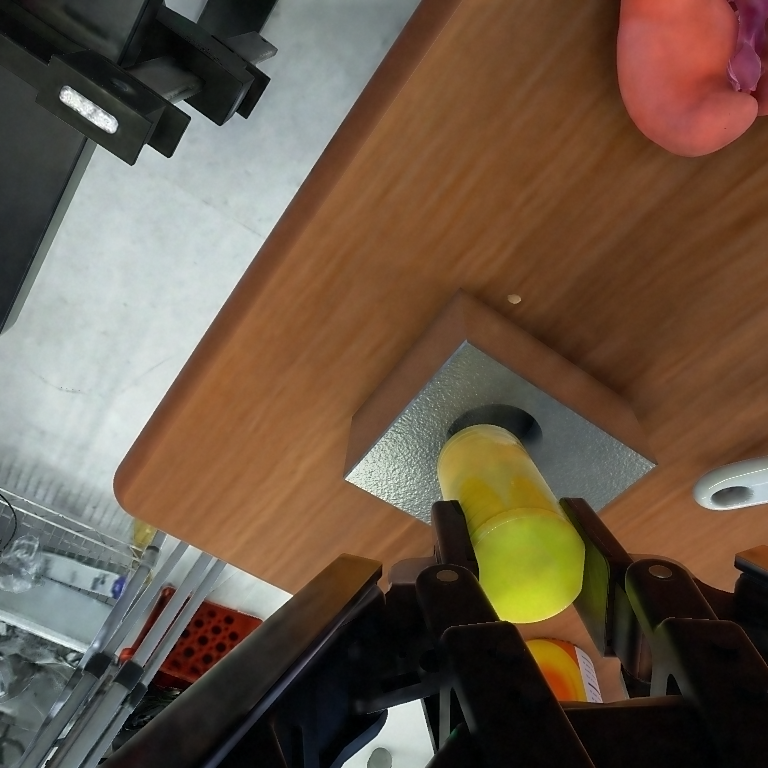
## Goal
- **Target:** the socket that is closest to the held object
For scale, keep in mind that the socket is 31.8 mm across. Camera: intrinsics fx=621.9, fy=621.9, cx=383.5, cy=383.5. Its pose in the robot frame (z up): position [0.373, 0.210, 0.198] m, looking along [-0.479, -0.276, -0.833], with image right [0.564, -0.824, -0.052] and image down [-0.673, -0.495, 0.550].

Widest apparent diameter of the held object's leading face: 91 px
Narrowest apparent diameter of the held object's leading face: 82 px
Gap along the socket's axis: 5.4 mm

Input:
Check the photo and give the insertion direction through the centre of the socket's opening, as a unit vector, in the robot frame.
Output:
[0.00, 0.00, -1.00]
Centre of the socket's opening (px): [493, 443]

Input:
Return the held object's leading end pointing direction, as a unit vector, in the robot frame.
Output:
[-0.28, -0.10, -0.95]
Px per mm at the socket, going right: 3.1
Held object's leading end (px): [481, 466]
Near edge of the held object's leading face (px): [474, 424]

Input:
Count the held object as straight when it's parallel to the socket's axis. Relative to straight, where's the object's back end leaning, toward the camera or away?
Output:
It's leaning toward the camera.

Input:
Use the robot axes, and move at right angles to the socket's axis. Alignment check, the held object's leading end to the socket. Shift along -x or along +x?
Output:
+x
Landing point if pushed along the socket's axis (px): [480, 455]
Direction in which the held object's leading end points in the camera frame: [-0.03, -0.28, 0.96]

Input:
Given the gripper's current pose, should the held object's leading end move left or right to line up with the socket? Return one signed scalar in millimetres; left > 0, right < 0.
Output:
-4.8

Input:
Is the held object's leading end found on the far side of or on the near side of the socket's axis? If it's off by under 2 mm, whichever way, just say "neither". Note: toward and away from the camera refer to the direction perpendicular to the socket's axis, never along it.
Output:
Far side

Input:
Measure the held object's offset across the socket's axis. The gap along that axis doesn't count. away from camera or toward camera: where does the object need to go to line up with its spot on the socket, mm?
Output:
toward camera, 4.3 mm
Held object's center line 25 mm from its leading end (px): [497, 501]

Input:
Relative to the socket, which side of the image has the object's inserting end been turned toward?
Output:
Left

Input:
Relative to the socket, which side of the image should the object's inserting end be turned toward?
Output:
Right
